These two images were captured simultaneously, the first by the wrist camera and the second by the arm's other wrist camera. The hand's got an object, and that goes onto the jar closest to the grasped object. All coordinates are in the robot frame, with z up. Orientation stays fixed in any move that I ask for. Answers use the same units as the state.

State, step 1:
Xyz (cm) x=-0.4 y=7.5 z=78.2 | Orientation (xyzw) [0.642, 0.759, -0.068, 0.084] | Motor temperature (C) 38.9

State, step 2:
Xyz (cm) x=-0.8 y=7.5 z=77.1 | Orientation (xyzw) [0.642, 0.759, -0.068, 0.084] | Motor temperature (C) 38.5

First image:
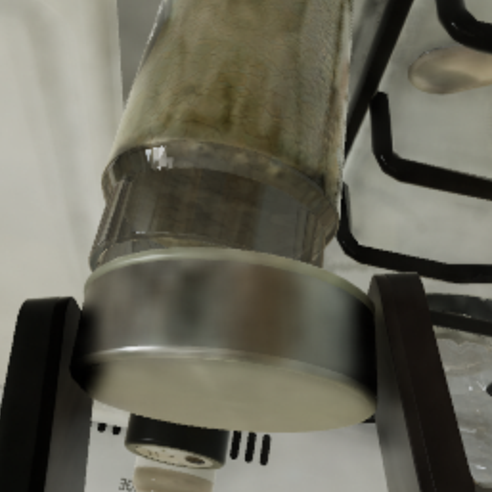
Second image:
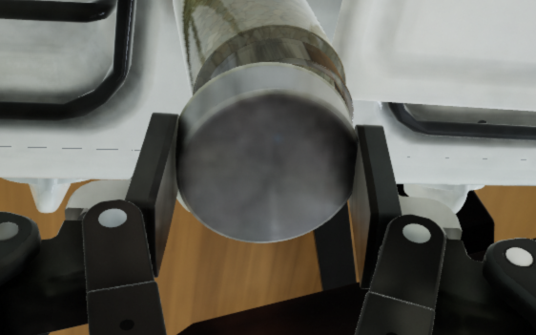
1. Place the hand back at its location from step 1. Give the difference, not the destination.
x=0.4 y=0.0 z=1.1
